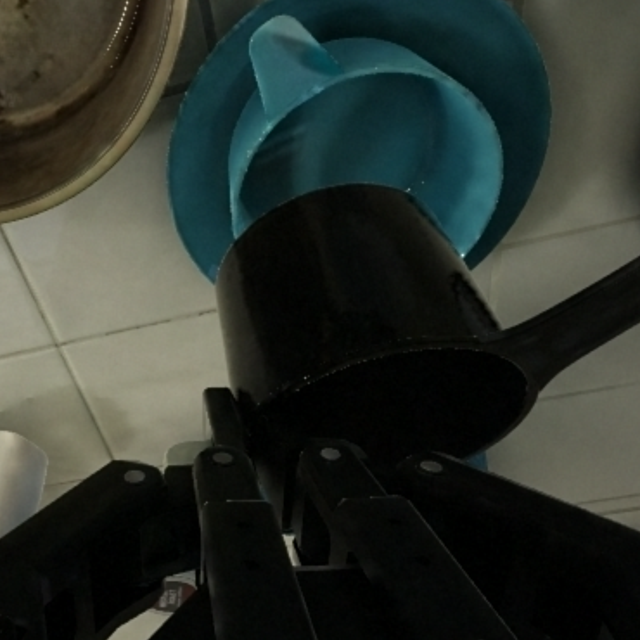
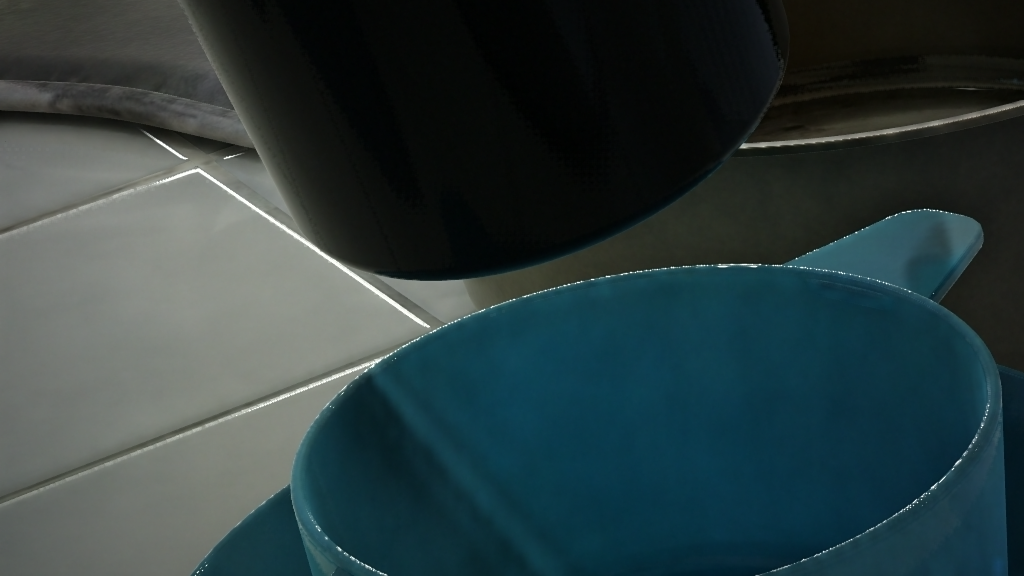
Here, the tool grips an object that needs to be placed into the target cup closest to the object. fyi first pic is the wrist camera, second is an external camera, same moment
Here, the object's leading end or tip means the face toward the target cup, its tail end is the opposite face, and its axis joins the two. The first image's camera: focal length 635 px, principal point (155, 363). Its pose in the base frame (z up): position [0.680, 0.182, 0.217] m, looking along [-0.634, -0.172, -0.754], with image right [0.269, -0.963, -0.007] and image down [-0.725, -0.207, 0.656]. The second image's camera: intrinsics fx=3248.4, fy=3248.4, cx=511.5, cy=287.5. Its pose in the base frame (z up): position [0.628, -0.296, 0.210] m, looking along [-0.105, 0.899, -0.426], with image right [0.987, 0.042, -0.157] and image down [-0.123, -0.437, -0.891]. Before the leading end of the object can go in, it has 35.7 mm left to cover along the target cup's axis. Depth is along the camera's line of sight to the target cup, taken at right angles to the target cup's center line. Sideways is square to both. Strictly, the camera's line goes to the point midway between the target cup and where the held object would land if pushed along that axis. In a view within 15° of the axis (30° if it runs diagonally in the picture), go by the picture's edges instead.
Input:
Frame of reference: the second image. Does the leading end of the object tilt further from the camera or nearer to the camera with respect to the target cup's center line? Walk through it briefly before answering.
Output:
If it were straight, the object would be seen about 68° from end-on
It's seen about 60° from end-on
Its tail end leans 68 - 60 = 8° nearer to the camera, so its leading end points further from the camera
So: further
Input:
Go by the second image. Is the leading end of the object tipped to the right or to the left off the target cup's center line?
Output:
right
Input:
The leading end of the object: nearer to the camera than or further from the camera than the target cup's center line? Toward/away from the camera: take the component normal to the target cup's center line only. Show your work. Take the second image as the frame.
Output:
The second image: leading end at (543, 127), target cup at (643, 422)
The first image: leading end at (323, 268), target cup at (364, 206)
Let g be the gap along the axis, d the offset away from the second image's camera, and s the offset to the right in the second image
s ≈ -6.9 mm
In the second image it looks 40.9 mm out along the axis: 0.88 g + 0.47 d = 40.9
In the first image it looks 10.9 mm out along the axis: 0.53 g - 0.6 d - 0.6 s = 10.9
Solving: g = 35.7 mm, d = 20.2 mm
So: further
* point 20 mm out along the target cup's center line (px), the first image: (378, 235)
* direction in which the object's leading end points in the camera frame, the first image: [-0.10, -0.80, 0.59]
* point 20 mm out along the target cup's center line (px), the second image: (622, 287)
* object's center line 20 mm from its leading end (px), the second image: (491, 4)
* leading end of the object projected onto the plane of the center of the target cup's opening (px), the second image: (582, 363)
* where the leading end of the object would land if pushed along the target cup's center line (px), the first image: (304, 214)
